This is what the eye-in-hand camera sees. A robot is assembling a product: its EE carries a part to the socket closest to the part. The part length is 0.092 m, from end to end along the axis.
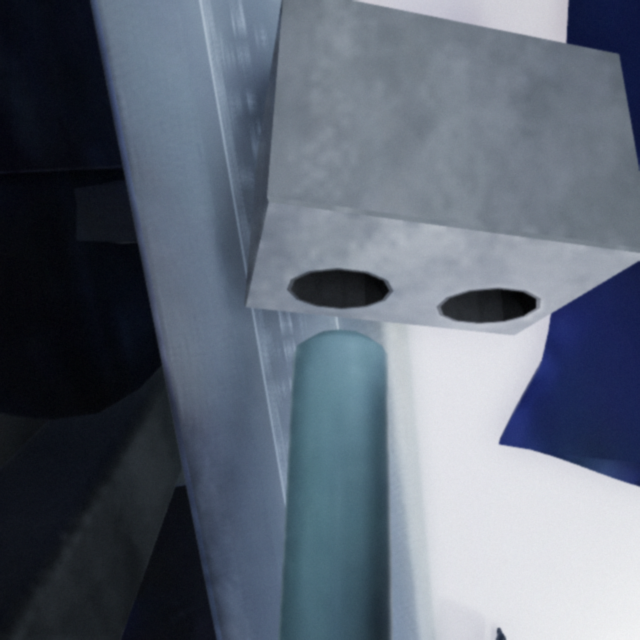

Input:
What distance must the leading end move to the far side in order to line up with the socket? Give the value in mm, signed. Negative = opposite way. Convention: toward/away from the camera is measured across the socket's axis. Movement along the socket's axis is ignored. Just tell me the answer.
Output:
3.4
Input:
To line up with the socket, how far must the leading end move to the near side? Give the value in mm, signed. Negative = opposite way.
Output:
-3.4
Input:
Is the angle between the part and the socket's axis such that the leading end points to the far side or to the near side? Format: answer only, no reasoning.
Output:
Far side
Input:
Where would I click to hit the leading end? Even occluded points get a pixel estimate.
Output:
(340, 341)
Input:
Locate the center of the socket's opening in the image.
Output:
(339, 290)
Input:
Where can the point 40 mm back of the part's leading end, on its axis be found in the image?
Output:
(335, 567)
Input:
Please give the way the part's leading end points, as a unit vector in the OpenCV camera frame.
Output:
[0.04, -0.91, 0.41]
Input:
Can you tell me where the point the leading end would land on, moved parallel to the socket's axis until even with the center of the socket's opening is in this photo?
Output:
(342, 283)
